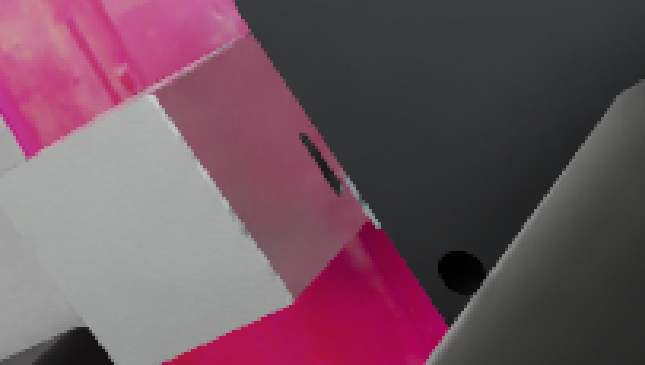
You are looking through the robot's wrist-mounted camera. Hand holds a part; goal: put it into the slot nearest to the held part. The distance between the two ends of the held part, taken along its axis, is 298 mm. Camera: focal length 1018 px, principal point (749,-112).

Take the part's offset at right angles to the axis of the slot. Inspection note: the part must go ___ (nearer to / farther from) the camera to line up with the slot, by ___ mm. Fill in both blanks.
Farther from, 2.3 mm
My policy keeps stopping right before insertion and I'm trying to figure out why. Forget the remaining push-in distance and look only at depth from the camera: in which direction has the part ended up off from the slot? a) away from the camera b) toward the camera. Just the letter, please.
b
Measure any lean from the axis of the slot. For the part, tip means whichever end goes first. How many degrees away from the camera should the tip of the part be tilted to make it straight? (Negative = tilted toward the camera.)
-9.9°
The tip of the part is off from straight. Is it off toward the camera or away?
away
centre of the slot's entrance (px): (321,163)
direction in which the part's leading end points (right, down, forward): [-0.81, 0.41, 0.42]
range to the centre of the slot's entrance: 25.8 cm
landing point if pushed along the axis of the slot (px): (333,211)
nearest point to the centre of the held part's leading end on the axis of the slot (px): (344,152)
